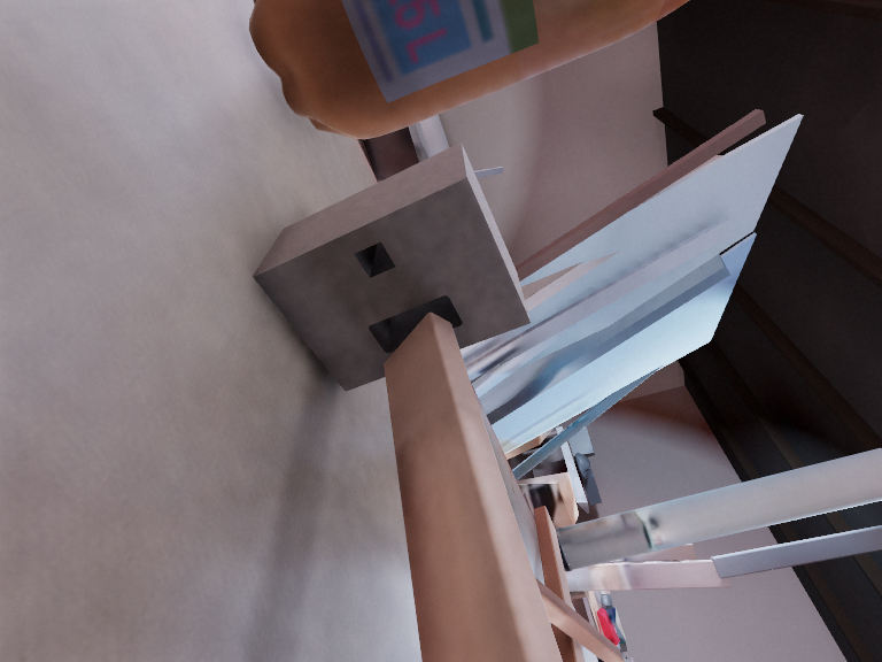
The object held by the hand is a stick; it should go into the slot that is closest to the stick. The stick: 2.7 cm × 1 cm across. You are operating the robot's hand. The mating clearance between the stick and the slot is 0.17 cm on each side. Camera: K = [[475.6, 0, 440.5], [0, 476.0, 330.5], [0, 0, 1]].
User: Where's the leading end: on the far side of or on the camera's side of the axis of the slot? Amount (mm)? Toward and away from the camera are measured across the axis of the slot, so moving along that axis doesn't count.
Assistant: 5 mm to the far side

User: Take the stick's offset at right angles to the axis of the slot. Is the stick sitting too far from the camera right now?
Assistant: Yes

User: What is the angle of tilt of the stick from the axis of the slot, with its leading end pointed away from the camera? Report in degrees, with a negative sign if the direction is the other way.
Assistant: -0.9

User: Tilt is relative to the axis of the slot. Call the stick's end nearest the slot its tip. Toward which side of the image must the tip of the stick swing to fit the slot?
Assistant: Right

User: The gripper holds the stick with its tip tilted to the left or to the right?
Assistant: The tip is tilted to the left.

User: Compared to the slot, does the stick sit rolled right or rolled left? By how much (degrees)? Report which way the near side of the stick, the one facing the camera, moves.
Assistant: 26.1° left
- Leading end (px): (417,344)
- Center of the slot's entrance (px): (415,325)
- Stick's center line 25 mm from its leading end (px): (428,396)
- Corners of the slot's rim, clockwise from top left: (367,326), (447,294), (463,324), (386,354)
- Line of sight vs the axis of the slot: 35.7°
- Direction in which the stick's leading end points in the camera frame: [-0.18, -0.60, 0.78]
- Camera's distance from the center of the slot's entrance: 16.4 cm
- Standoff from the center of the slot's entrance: 4 mm
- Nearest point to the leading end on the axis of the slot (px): (414,332)
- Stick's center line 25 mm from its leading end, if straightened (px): (414,396)
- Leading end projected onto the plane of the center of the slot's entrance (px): (417,337)
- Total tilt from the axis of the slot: 10.0°
